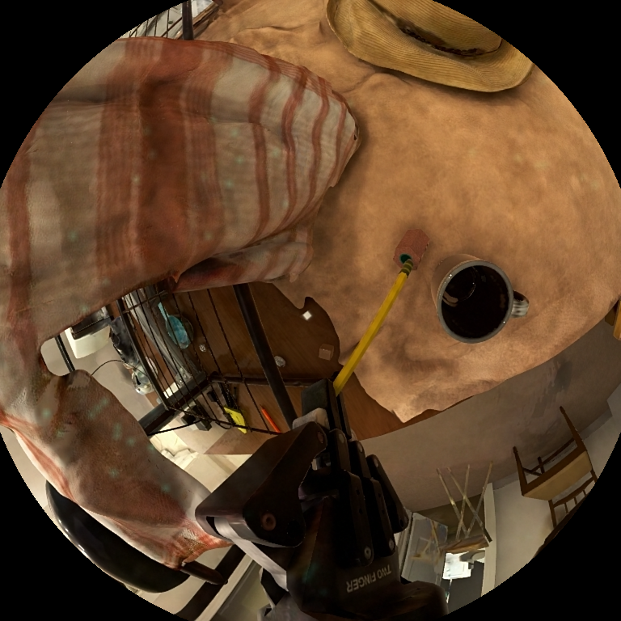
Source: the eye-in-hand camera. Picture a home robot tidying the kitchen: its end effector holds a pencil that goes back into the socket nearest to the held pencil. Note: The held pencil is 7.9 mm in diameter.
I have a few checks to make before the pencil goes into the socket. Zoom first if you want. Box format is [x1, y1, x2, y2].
[360, 220, 460, 320]
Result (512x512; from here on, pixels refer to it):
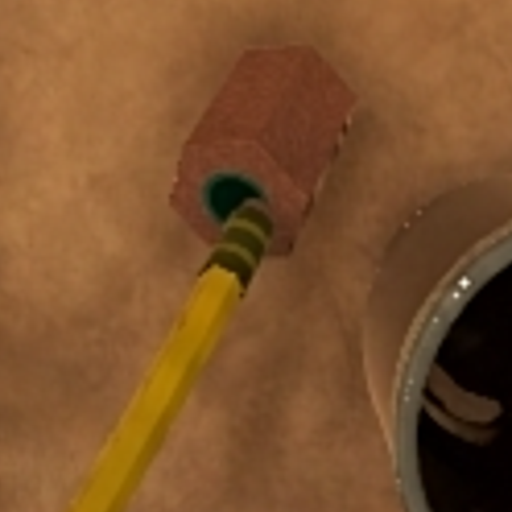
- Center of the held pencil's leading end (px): (260, 210)
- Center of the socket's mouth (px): (236, 202)
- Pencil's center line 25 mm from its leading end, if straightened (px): (210, 300)
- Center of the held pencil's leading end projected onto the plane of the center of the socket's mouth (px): (277, 178)

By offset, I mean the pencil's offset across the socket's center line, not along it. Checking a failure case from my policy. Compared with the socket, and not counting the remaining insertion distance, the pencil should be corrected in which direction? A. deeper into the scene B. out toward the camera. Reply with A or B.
A

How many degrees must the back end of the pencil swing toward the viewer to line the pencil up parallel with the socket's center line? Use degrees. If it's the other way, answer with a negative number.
8

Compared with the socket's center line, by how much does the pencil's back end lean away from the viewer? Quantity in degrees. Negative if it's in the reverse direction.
8
